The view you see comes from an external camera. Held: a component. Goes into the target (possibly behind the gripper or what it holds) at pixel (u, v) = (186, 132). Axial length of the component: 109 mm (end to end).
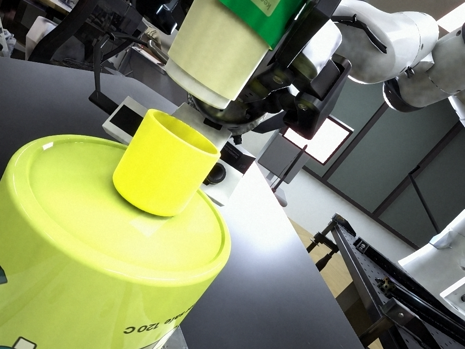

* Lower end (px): [196, 89]
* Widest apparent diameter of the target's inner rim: 76 px
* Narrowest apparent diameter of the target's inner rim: 15 px
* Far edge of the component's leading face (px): [199, 84]
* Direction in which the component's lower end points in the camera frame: [-0.57, 0.73, 0.37]
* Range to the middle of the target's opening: 9.1 cm
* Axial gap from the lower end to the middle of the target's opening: 0.015 m
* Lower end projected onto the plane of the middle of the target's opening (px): [174, 124]
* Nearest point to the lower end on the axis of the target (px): [208, 98]

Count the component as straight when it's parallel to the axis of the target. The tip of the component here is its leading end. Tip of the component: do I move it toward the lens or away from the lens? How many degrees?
Toward the lens, 9°

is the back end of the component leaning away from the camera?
no

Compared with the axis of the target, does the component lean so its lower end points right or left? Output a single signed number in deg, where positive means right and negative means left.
0

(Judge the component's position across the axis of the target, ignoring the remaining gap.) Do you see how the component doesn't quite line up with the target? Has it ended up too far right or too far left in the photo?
It's ended up too far left.
